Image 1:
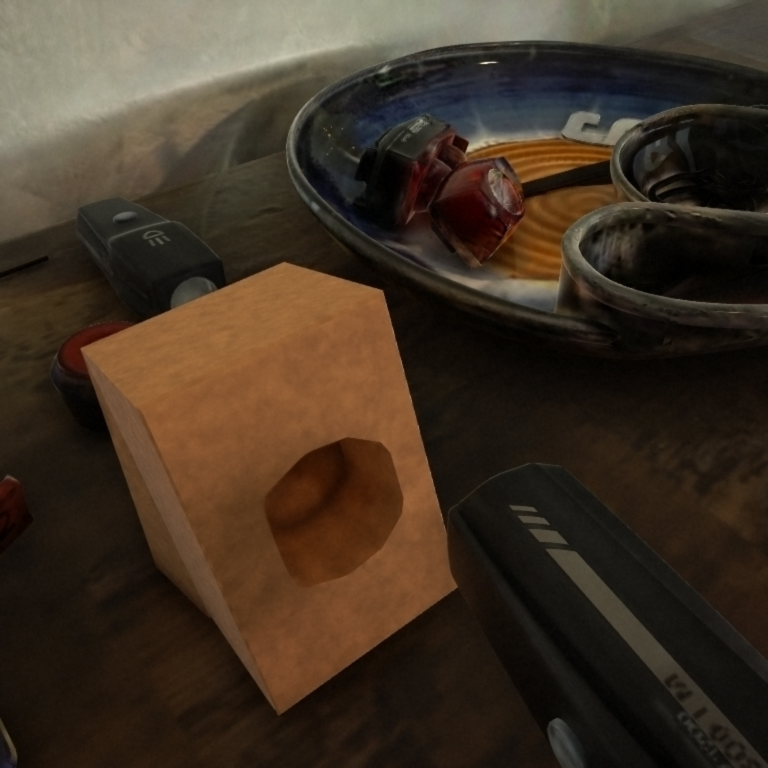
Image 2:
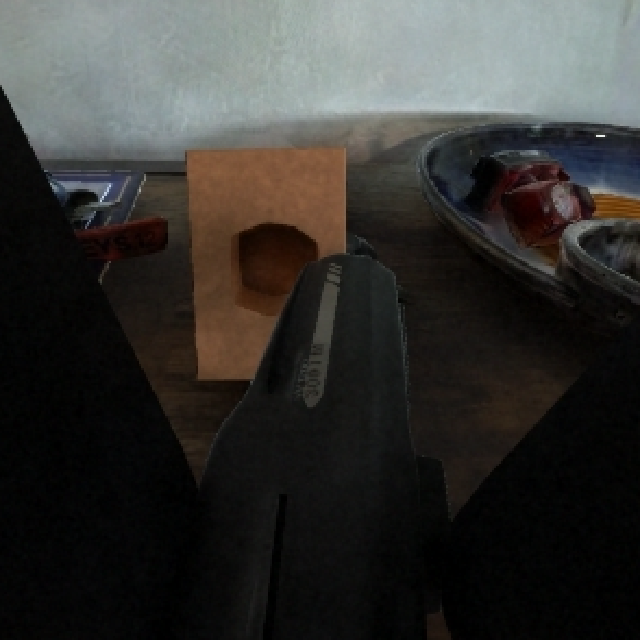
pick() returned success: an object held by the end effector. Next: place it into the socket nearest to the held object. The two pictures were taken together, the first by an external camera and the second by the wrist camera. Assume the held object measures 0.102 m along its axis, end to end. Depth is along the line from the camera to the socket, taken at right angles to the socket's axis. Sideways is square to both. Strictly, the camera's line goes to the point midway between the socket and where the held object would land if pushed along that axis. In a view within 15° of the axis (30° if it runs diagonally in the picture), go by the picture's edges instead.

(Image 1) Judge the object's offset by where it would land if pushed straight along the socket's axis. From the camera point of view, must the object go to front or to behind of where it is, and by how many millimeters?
To front, 12 mm

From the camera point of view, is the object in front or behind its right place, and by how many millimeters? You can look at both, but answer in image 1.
Behind, 12 mm

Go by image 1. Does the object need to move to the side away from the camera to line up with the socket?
No

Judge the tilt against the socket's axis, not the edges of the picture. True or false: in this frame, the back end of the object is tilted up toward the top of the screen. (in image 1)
False

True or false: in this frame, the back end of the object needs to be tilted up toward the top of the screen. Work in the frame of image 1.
True

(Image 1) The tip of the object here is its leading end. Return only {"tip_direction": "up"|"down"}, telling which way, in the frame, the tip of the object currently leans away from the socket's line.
{"tip_direction": "up"}

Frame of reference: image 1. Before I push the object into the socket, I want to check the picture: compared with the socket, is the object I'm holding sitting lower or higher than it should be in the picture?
higher
